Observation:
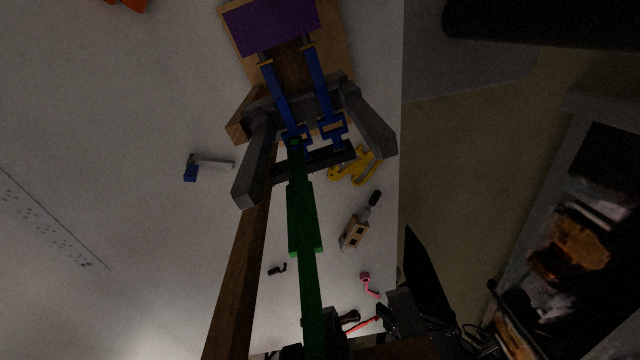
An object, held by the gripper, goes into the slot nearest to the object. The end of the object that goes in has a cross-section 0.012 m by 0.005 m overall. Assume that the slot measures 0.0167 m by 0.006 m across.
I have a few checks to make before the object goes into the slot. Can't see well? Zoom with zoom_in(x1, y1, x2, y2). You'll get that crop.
zoom_in(250, 90, 350, 190)
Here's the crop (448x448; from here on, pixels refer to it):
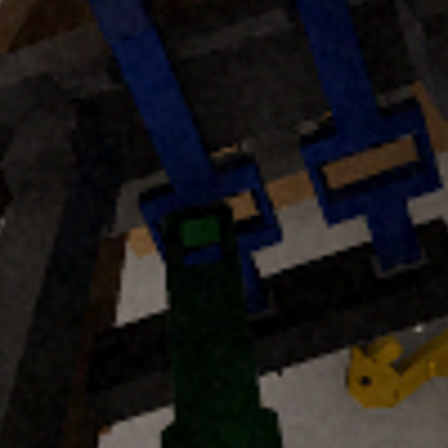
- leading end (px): (198, 210)
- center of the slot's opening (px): (211, 224)
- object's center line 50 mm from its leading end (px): (217, 398)
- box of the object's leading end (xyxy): [167, 197, 227, 222]
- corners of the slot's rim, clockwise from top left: (157, 223), (251, 190), (265, 225), (173, 257)
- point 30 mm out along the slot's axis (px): (213, 302)
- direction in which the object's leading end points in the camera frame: [-0.14, -0.66, 0.74]
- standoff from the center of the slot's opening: 2 mm
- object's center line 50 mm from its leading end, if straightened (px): (196, 355)
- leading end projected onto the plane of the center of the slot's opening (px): (198, 206)
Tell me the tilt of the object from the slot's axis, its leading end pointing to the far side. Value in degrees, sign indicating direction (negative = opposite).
-8.6
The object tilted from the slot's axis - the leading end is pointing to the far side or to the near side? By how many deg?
near side, 8.6°
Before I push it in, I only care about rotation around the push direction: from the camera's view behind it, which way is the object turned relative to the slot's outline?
Clockwise
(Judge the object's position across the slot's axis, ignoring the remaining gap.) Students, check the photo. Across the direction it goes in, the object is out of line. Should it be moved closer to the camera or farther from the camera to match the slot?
Farther
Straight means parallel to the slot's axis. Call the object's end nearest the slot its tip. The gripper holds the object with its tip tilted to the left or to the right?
The tip is tilted to the left.
